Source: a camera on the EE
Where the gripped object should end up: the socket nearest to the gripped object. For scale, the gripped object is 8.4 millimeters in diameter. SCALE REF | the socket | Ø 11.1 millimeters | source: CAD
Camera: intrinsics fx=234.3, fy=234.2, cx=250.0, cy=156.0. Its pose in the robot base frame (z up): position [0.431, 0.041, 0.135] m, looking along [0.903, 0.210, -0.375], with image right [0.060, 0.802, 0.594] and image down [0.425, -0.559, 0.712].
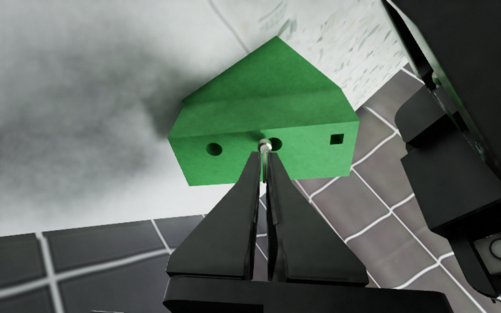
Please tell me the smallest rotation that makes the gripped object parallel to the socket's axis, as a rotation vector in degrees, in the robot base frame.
[0, 2, 2]
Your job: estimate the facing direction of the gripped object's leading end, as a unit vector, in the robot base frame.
[0.46, 0.55, -0.70]
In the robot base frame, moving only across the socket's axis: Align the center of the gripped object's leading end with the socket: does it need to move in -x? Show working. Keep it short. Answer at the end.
Move right ≈ 5.6 mm, along [-0.03, 0.80, 0.60]
Move away from the camera ≈ 4.6 mm, along [0.91, -0.22, 0.35]
x: 5.6 × -0.03 + 4.6 × 0.91 = 4.0 mm
Final answer: no
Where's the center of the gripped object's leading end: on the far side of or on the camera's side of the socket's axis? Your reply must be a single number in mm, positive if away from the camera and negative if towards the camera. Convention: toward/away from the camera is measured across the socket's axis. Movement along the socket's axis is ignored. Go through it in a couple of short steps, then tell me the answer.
Leading end at (264, 144), socket at (273, 144)
Gap along the axis ≈ 5.4 mm
Pushed straight in, it lands at (264, 139)
Its miss has a component of 5.7 px towards the camera
Scale that way ≈ 1.25 px/mm
Offset = 5.7 / 1.25 = 4.6 mm
Final answer: -4.6
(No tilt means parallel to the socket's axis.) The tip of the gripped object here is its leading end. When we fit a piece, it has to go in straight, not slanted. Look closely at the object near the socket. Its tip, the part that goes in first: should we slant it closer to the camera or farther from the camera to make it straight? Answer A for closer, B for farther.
A
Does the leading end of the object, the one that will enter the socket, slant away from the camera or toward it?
away
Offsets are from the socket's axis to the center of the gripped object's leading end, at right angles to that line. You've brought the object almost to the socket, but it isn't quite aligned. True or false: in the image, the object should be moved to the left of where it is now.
False
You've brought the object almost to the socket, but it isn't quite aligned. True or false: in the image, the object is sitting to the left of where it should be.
True
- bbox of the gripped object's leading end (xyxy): [257, 138, 271, 149]
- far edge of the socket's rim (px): (273, 151)
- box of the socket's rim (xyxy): [265, 137, 282, 151]
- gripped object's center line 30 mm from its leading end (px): (264, 177)
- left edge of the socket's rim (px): (264, 144)
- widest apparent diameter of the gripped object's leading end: 14 px
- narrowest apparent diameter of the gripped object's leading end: 11 px
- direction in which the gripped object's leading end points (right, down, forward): [0.05, -0.61, 0.79]
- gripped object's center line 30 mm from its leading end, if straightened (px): (265, 179)
